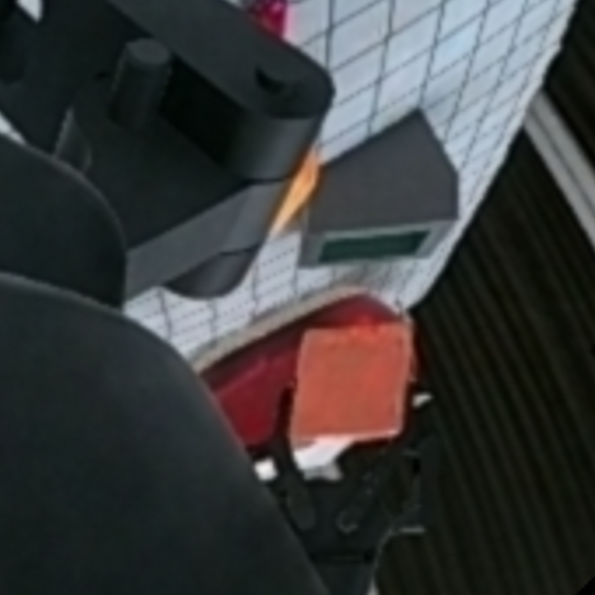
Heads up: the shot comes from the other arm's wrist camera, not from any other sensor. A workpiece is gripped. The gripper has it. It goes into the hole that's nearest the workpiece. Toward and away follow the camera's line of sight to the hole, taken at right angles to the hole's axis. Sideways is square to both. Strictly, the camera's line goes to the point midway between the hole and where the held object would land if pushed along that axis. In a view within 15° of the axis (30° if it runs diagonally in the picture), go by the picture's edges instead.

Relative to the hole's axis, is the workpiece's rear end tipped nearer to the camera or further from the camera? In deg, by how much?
0°
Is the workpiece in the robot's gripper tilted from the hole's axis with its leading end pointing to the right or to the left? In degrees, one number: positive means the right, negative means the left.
0
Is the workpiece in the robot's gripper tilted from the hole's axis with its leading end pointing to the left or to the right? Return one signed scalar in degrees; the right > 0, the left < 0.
0
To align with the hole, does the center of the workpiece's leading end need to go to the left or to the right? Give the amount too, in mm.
Can't tell exactly from this view: somewhere between 2 mm right and 12 mm right. A closer look or another angle would help.
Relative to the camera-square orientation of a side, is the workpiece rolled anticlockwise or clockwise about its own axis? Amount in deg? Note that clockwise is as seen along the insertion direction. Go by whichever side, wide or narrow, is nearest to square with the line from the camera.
5° clockwise
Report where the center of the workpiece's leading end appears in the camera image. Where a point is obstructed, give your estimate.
(355, 333)
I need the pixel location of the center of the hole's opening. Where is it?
(372, 247)
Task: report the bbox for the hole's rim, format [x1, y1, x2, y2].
[317, 229, 432, 262]
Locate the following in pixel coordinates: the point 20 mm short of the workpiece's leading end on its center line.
(351, 363)
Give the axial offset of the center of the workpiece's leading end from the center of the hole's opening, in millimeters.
55
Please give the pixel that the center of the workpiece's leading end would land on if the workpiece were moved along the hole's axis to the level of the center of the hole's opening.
(363, 252)
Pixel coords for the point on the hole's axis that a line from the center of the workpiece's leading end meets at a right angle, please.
(365, 330)
